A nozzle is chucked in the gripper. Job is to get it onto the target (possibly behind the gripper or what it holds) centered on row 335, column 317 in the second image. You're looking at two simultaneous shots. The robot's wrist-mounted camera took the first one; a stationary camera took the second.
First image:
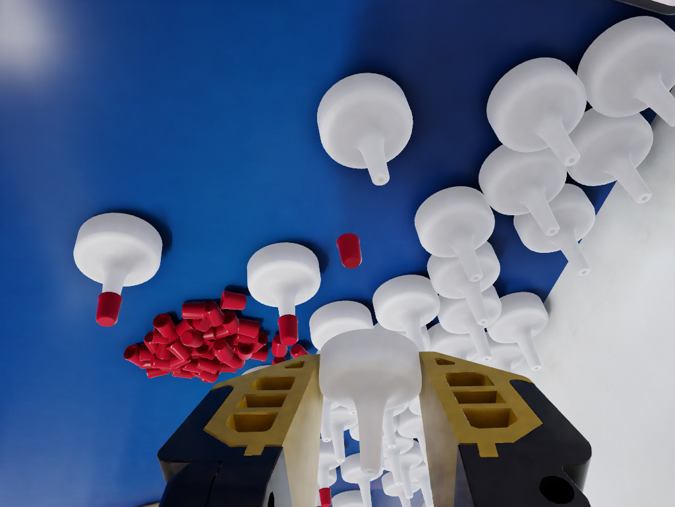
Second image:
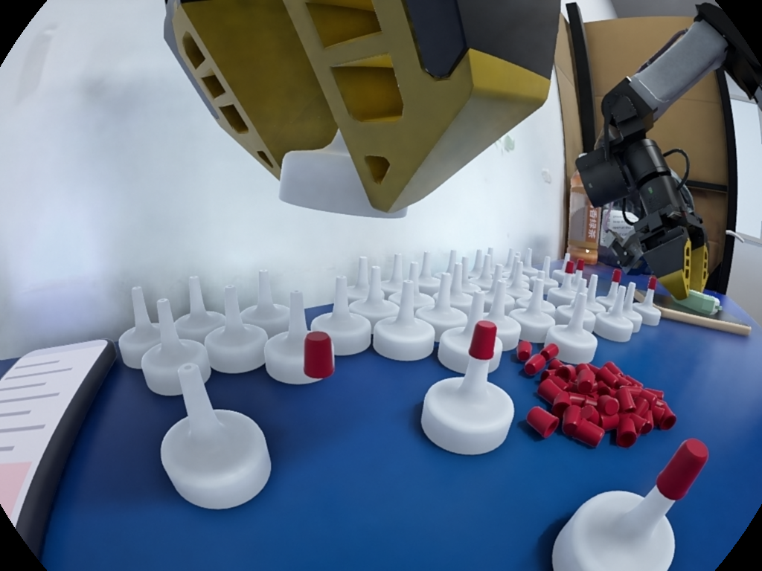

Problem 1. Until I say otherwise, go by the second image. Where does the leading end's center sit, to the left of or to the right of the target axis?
Right
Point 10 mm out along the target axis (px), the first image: (356, 285)
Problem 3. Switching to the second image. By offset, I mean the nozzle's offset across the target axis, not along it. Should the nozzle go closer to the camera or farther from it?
Closer
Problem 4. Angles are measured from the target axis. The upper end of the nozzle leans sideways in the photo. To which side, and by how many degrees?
Right, 6°
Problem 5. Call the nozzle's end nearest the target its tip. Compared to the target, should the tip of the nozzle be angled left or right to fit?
Right.
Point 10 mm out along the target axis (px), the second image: (316, 298)
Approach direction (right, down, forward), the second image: [-0.05, 0.96, 0.27]
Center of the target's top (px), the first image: (352, 263)
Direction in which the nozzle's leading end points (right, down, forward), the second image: [-0.18, 0.92, 0.36]
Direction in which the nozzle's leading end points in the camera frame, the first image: [0.03, -0.75, 0.66]
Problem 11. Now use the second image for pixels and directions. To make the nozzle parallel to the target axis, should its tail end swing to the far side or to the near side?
Far side
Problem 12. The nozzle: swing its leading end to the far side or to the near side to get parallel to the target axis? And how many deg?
Near side, 7°
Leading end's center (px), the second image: (342, 204)
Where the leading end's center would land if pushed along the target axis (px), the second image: (340, 327)
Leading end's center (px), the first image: (370, 356)
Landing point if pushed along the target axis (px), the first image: (354, 277)
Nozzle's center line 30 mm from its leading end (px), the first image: (370, 450)
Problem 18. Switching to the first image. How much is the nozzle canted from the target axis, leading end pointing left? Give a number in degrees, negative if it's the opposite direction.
-10
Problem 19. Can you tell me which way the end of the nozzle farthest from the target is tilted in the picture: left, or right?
Left
